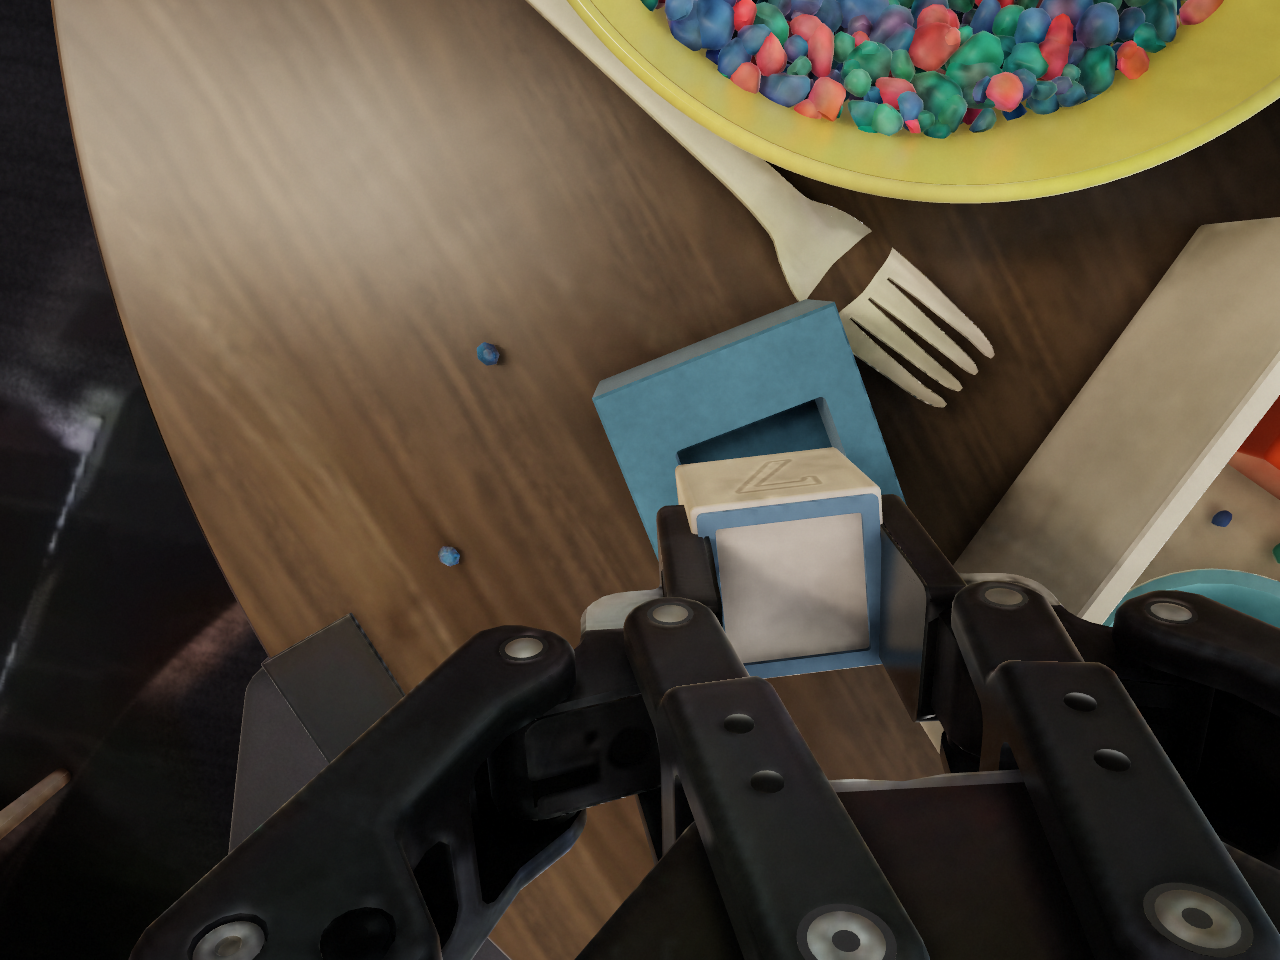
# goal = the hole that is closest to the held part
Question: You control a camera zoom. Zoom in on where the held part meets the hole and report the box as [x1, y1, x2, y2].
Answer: [510, 320, 940, 750]
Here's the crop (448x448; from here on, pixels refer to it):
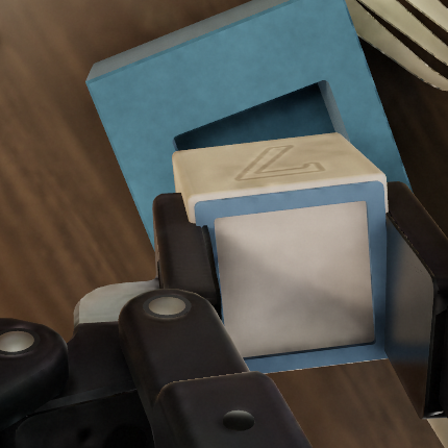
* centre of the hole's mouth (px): (277,184)
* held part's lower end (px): (263,222)
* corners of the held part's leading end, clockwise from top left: (170,150), (340,129), (351,291), (188,312)
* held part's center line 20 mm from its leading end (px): (285,259)
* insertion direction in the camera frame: [0.00, -0.19, 0.98]
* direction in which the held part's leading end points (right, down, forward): [-0.06, -0.24, 0.97]
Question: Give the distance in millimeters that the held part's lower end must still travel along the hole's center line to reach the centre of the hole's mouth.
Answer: Hard to tell from nearly end-on: roughly 15 to 37 mm. A look from the side would settle it.
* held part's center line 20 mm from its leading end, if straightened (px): (277,253)
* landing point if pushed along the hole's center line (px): (247,189)
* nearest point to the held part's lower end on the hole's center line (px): (297,216)
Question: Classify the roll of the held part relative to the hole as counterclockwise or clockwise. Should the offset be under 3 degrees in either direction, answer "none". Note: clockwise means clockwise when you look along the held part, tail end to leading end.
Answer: clockwise
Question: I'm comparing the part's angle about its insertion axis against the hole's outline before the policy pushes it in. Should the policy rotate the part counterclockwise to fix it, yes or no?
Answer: Yes.
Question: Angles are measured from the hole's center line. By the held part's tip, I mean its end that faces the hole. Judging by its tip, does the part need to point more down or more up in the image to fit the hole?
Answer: down
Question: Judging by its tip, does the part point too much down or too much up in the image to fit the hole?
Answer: up
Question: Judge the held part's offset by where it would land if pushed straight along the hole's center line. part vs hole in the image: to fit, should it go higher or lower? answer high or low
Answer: high
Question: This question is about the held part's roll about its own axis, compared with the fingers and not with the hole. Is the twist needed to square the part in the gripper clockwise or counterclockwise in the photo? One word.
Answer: clockwise
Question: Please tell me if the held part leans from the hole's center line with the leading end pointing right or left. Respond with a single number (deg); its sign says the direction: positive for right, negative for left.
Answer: -3.5
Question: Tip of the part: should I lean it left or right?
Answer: Right.
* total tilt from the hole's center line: 4.4 degrees
